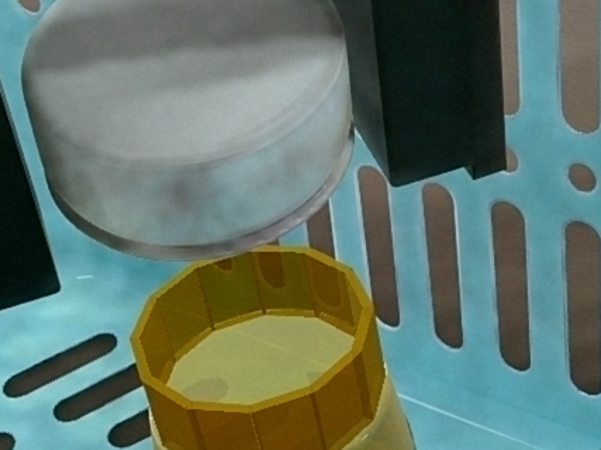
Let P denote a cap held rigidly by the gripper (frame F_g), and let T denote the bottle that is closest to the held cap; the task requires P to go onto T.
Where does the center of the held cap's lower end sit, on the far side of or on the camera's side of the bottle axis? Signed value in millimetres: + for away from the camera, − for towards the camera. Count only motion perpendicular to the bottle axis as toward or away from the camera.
4.2
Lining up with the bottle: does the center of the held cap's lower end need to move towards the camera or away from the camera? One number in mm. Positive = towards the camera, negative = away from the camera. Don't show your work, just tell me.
4.2
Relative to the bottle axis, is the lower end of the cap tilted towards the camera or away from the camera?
away
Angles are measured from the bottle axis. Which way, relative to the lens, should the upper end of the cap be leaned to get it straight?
Away from the lens
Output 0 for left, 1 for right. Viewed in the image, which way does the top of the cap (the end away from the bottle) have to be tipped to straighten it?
0
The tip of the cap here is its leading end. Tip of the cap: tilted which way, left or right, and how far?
3° to the left
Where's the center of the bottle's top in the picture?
[249, 323]
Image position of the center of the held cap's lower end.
[197, 143]
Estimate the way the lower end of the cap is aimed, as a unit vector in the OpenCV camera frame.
[0.14, 0.67, 0.73]
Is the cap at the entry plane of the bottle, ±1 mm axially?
no
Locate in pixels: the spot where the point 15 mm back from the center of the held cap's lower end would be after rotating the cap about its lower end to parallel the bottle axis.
[172, 41]
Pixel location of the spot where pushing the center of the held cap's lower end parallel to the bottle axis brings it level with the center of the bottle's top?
[238, 304]
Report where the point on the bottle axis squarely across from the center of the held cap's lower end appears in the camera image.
[209, 159]
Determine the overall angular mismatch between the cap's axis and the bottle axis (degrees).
12°
